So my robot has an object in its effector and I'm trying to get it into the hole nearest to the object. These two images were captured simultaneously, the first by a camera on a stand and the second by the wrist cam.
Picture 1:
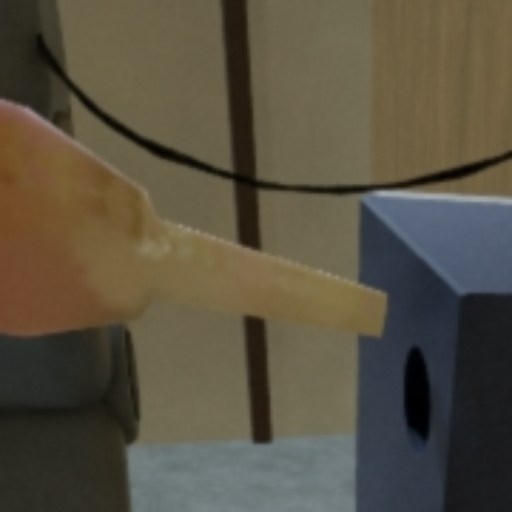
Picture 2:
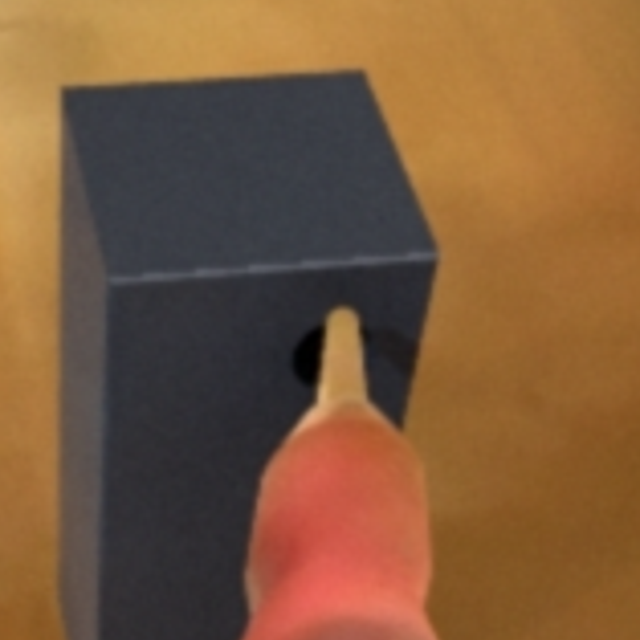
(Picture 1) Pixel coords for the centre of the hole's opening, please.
(416, 400)
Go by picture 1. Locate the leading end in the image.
(384, 315)
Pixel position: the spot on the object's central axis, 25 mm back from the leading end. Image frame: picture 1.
(62, 246)
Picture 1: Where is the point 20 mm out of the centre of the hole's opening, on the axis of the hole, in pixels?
(180, 407)
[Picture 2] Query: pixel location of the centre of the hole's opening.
(332, 356)
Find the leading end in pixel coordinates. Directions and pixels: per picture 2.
(342, 322)
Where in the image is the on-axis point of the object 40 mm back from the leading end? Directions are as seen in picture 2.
(349, 597)
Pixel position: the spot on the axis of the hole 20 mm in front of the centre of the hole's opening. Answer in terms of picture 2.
(381, 497)
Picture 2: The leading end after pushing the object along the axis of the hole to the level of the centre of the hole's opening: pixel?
(335, 302)
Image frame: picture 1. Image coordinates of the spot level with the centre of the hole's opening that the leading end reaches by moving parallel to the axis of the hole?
(419, 315)
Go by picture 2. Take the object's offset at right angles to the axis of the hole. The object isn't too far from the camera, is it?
No, it isn't.
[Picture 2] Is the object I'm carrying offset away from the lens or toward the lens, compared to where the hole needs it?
It's offset toward the lens.
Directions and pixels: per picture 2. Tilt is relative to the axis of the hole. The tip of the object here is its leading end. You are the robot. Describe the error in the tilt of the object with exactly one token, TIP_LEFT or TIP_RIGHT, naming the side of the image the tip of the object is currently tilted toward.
TIP_RIGHT
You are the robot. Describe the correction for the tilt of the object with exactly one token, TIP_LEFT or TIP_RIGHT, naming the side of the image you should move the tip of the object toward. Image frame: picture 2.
TIP_LEFT
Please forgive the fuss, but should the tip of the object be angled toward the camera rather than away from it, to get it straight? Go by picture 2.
Yes
